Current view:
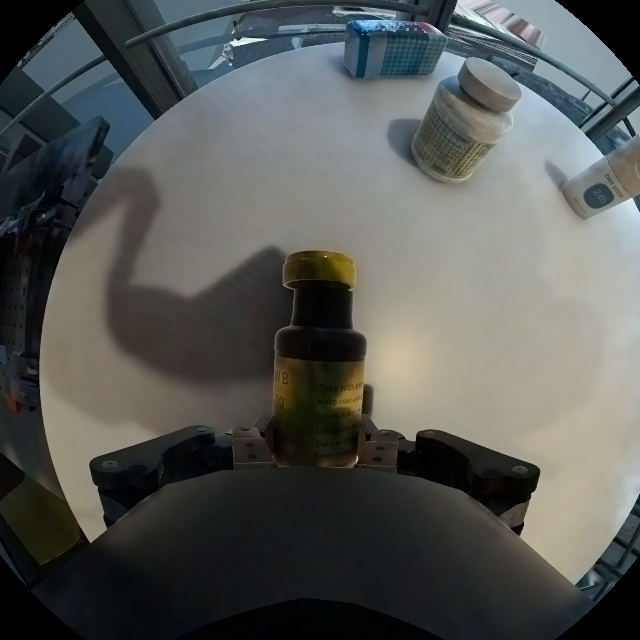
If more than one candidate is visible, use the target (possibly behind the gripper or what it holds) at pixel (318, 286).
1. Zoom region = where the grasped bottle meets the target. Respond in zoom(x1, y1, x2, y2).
zoom(140, 230, 410, 500)
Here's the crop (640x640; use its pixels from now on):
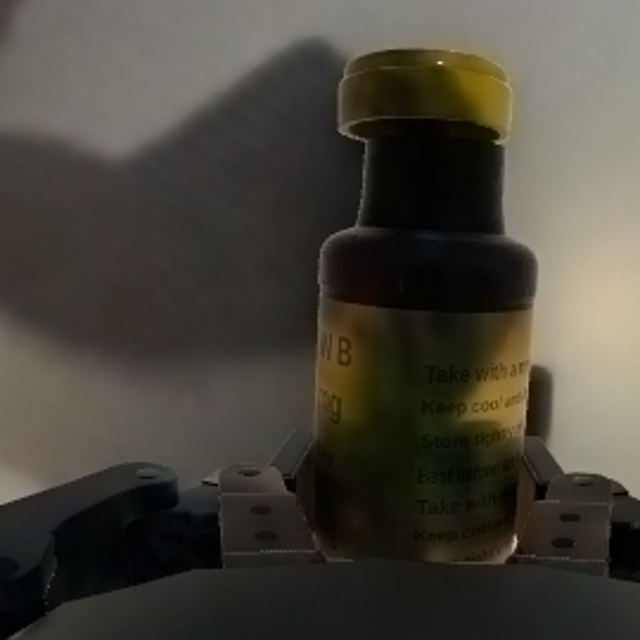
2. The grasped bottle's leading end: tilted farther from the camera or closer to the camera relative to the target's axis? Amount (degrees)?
1° closer
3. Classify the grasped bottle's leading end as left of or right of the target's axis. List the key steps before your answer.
Leading end at [436, 146], target at [423, 133]
Gap along the axis ≈ 3.7 mm
Pushed straight in, it lands at [436, 130]
Its miss has a component of 12.7 px right
Scale that way ≈ 4.3 px/mm
Offset = 12.7 / 4.3 = 3.0 mm
Answer: Right
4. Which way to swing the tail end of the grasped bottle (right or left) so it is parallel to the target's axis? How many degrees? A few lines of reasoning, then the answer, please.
Leading end at [436, 146]
50 mm back along its center line: [423, 364]
If it were straight, that would be at [426, 365]
The difference has a component of 3.5 px left
At about 4.39 px/mm, that's 3.5 / 4.39 = 0.8 mm
Its tail end leans asin(0.8 / 50) = 1° that way, so its leading end points right
Answer: 1° right
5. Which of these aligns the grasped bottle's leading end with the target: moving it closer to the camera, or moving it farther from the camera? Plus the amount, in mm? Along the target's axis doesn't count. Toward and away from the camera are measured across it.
Unclear from this view: probably between 6.0 mm closer and 7.0 mm farther. A closer look or another angle would help.
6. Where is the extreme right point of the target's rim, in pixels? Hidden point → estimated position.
[500, 137]
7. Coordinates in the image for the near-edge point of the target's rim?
[423, 117]
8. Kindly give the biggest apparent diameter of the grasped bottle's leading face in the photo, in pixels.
140
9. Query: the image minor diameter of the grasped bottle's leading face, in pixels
20
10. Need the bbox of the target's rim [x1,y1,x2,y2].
[347, 117, 500, 146]
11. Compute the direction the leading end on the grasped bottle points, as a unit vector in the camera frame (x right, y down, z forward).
[0.06, -1.00, 0.04]
